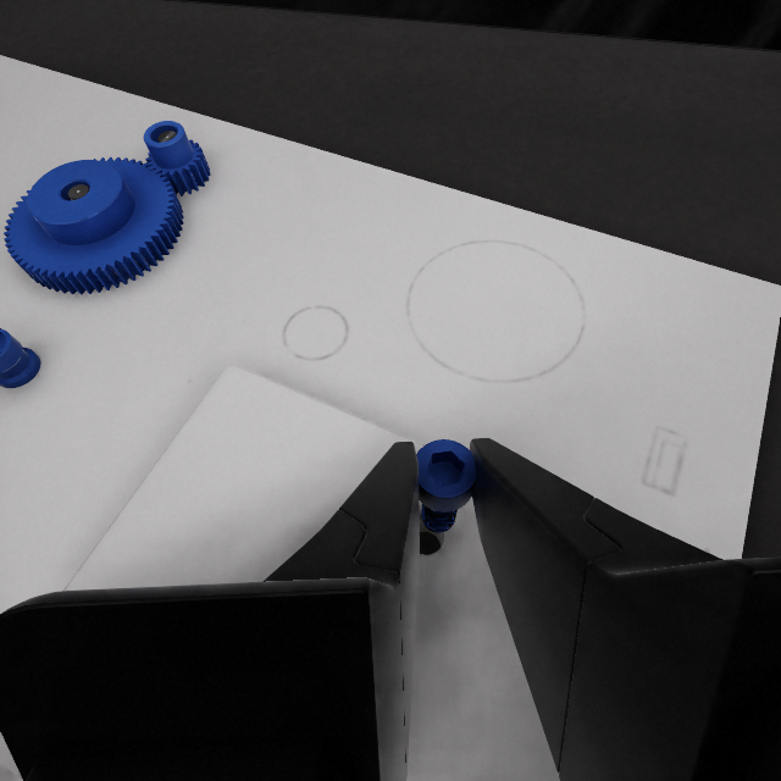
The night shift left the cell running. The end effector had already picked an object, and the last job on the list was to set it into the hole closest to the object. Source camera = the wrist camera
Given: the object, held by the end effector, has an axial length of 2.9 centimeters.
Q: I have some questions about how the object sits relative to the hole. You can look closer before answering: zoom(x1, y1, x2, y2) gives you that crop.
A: zoom(370, 460, 510, 600)
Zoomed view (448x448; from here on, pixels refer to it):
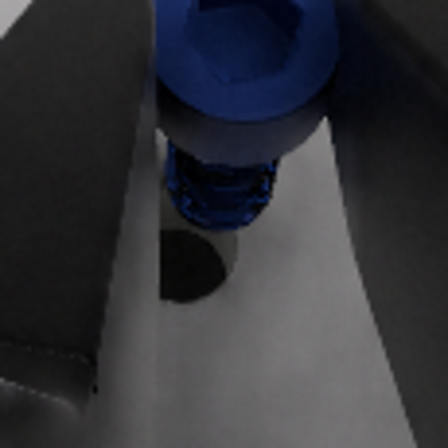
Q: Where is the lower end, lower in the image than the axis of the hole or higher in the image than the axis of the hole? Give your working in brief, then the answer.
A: Lower end at (218, 178), hole at (179, 243)
Gap along the axis ≈ 5.5 mm
Pushed straight in, it lands at (215, 197)
Its miss has a component of 45.3 px up in the image
Scale that way ≈ 12.66 px/mm
Offset = 45.3 / 12.66 = 3.6 mm
Final answer: higher
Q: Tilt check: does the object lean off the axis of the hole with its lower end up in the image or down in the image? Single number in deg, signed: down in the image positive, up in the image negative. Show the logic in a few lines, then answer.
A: Lower end at (218, 178)
20 mm back along its center line: (233, 76)
If it were straight, that would be at (232, 98)
The difference has a component of 22.1 px up in the image
At about 14.51 px/mm, that's 22.1 / 14.51 = 1.5 mm
Its top leans asin(1.5 / 20) = 4° that way, so its lower end points down in the image
Final answer: 4
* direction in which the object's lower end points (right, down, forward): [0.03, 0.55, 0.84]
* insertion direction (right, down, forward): [0.04, 0.48, 0.88]
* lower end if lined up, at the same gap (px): (181, 226)
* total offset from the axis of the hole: 4.7 mm
